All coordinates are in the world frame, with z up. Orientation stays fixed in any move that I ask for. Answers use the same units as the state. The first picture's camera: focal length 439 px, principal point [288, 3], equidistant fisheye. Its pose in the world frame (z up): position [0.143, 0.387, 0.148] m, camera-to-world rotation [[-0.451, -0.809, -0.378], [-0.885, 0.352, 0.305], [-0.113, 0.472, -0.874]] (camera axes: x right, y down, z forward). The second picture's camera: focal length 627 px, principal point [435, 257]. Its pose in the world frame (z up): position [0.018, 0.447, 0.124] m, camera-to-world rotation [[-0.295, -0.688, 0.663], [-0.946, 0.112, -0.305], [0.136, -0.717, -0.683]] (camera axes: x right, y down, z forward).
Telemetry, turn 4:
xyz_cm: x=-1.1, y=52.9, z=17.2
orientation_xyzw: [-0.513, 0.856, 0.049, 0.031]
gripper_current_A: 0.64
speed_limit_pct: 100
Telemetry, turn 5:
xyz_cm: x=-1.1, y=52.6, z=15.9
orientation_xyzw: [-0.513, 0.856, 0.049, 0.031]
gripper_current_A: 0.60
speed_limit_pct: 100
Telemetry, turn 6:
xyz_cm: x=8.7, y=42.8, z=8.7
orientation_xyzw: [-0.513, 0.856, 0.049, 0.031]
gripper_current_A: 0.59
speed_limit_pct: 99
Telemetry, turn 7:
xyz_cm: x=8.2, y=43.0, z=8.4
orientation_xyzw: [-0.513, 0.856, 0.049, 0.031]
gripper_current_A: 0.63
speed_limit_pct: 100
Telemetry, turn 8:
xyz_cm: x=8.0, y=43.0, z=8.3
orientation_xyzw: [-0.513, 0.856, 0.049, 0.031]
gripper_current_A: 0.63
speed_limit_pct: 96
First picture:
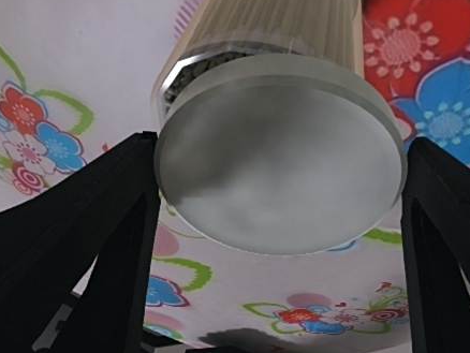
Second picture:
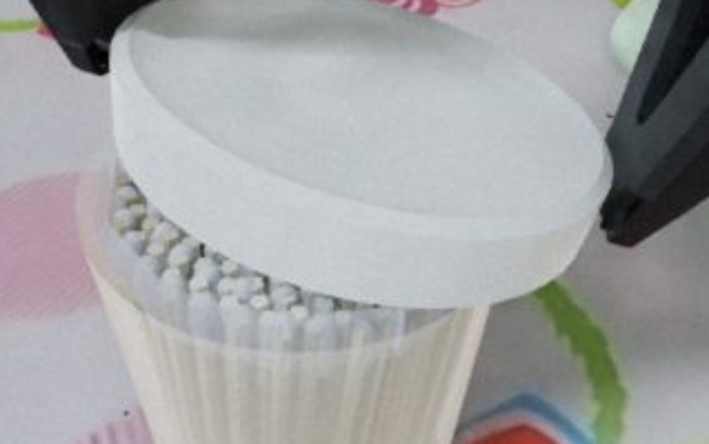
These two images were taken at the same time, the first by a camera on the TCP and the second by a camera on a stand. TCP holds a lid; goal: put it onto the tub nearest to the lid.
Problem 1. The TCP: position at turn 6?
x=8.7, y=42.8, z=8.7

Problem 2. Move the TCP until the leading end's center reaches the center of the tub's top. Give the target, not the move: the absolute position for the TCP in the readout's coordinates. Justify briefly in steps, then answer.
Now at x=8.0, y=43.0, z=8.3
Move by x=0.4, y=0.6, z=-0.7
x: 8.0 + 0.4 = 8.4
y: 43.0 + 0.6 = 43.6
z: 8.3 - 0.7 = 7.6
Final answer: x=8.4, y=43.6, z=7.6
